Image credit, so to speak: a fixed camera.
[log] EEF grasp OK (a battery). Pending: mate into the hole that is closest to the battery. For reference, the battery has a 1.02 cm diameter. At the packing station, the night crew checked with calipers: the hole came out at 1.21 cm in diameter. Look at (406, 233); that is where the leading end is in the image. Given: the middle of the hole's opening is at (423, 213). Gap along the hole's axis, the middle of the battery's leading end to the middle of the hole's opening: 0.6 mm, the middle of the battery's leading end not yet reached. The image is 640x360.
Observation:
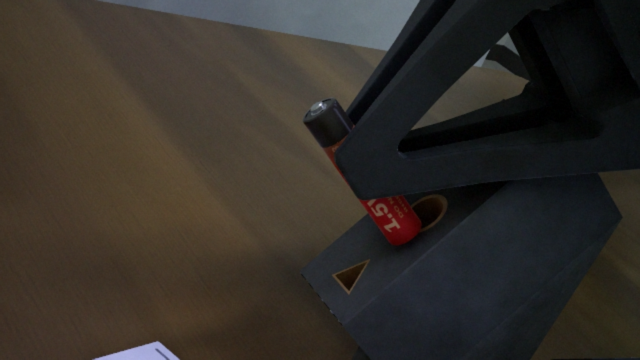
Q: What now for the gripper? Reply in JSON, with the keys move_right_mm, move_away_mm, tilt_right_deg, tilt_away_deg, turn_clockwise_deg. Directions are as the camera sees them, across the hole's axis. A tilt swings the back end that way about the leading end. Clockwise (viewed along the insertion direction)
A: {"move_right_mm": 7.0, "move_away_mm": 3.9, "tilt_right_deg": -1, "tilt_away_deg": -6, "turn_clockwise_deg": 0}
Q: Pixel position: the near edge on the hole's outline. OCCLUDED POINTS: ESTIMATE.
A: (431, 223)
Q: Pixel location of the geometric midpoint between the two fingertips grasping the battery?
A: (341, 171)
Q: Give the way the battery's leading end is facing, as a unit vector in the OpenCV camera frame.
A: [0.55, 0.75, 0.37]
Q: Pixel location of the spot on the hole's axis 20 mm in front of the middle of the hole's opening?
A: (386, 161)
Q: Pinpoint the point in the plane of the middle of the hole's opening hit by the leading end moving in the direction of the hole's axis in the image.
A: (407, 235)
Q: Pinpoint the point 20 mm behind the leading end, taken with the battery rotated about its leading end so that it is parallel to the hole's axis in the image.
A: (367, 181)
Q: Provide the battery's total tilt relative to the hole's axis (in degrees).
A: 6
